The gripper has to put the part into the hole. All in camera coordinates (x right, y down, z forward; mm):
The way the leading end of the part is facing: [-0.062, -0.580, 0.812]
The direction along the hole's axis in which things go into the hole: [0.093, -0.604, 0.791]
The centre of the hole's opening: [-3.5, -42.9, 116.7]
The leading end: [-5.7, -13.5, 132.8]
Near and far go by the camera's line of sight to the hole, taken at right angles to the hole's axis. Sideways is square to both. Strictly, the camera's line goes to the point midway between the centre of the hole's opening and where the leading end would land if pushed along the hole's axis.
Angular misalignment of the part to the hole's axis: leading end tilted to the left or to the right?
left
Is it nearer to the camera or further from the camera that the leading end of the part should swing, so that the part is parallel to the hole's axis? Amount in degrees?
nearer, 4°
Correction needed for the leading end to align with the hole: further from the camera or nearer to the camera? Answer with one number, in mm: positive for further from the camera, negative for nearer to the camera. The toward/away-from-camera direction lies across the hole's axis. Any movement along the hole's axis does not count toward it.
-32
